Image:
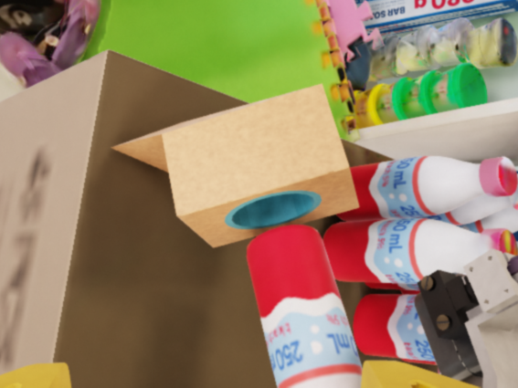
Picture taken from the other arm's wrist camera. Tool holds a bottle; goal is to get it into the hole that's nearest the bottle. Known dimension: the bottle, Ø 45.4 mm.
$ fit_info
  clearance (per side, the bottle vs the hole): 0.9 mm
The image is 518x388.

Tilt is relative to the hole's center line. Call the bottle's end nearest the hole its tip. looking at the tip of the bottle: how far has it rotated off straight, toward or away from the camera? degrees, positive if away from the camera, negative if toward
+9°

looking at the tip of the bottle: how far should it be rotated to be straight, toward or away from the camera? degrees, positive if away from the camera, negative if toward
-9°

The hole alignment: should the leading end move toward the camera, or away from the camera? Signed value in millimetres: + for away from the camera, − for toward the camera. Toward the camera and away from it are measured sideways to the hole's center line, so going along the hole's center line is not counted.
-28.7

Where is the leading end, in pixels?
(282, 240)

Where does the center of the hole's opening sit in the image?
(273, 211)

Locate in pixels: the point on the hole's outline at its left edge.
(231, 221)

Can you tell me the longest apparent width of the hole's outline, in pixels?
85 px

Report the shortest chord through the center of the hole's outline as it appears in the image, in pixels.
27 px

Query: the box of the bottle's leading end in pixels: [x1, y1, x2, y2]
[246, 222, 317, 257]

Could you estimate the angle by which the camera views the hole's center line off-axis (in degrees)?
71 deg

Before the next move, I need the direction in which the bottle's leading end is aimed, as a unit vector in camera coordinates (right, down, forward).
[-0.16, -0.79, 0.60]

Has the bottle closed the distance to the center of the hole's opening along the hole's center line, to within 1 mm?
no

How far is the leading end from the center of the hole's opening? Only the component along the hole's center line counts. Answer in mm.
9.7 mm

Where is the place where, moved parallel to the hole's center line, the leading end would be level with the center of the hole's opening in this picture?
(278, 225)

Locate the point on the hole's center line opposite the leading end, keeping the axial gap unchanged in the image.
(277, 227)

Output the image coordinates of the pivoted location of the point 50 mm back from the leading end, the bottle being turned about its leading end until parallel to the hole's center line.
(304, 325)
